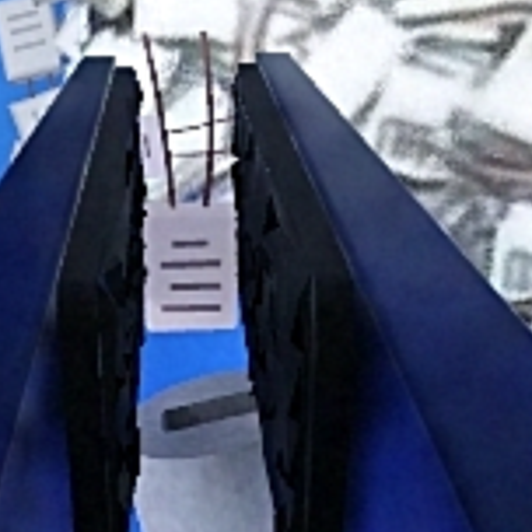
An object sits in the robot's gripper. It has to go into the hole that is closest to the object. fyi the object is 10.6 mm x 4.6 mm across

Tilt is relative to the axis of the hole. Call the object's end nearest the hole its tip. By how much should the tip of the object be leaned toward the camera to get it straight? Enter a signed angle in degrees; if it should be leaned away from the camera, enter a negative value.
14°
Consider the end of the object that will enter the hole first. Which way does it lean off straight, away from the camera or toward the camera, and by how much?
Away from the camera, 14°
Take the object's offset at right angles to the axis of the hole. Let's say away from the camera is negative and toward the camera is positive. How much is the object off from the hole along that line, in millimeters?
+1.7 mm
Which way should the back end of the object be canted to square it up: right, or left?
It should be canted left.
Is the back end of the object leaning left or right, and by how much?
Right, 11°
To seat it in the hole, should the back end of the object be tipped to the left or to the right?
left
